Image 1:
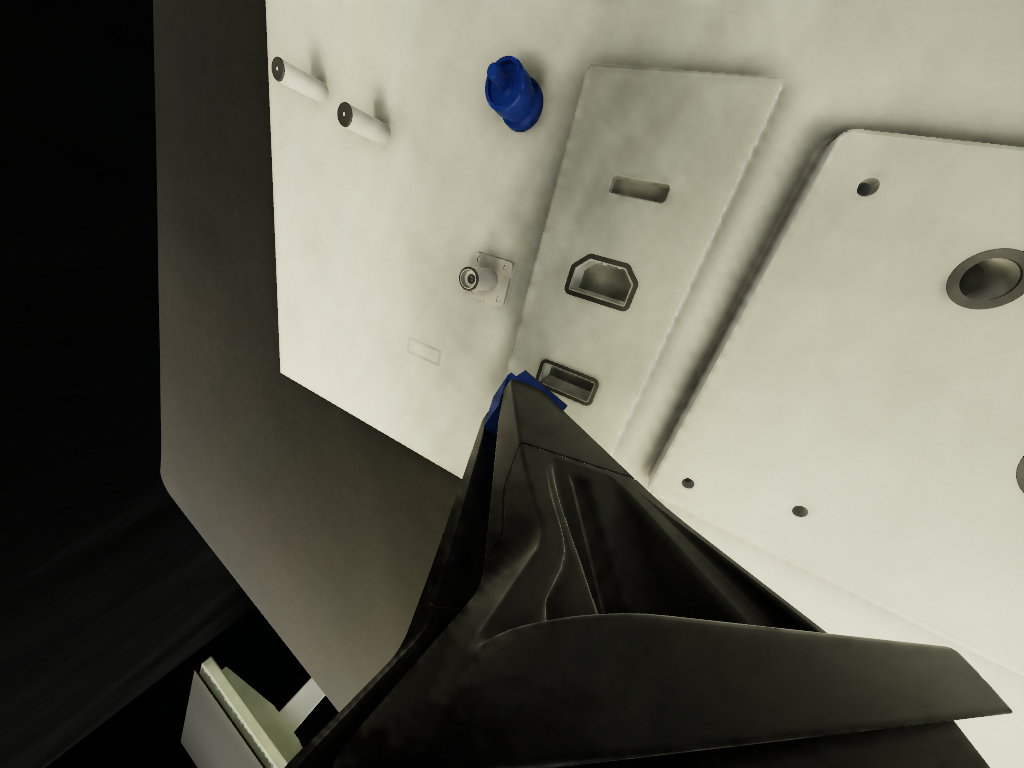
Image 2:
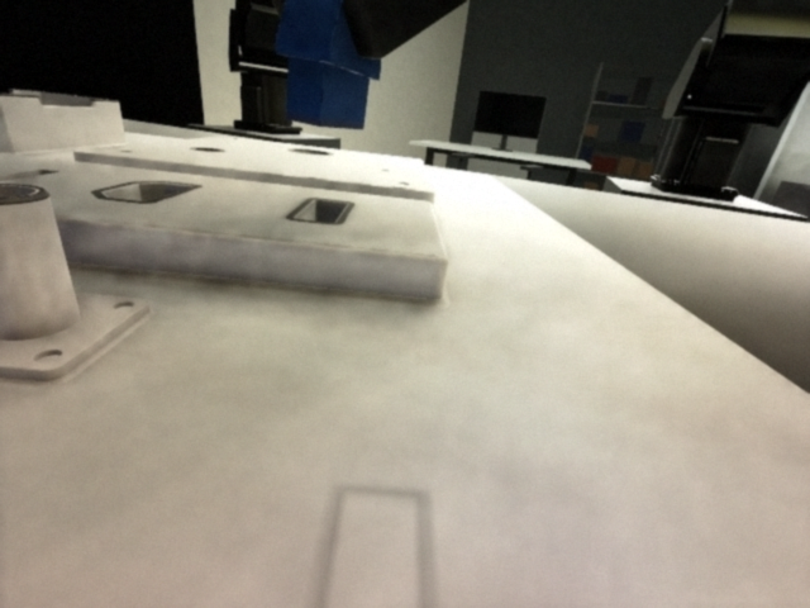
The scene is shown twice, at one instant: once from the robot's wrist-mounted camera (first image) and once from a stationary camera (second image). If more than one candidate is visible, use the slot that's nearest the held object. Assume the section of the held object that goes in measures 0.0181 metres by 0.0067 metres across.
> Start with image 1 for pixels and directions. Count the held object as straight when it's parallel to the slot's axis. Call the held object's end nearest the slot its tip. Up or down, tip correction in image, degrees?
Down 3°

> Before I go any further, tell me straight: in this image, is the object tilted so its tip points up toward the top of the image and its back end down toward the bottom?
Yes

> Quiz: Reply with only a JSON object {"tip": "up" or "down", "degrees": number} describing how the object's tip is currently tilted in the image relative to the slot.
{"tip": "up", "degrees": 3}

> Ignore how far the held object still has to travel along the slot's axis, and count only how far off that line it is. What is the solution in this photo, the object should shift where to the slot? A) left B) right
B

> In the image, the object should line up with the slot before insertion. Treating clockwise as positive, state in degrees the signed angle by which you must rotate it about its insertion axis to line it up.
-18°

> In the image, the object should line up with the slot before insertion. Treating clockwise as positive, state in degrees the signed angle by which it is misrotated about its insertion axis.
+18°

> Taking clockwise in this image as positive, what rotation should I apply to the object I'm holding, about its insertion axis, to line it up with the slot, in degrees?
-18°
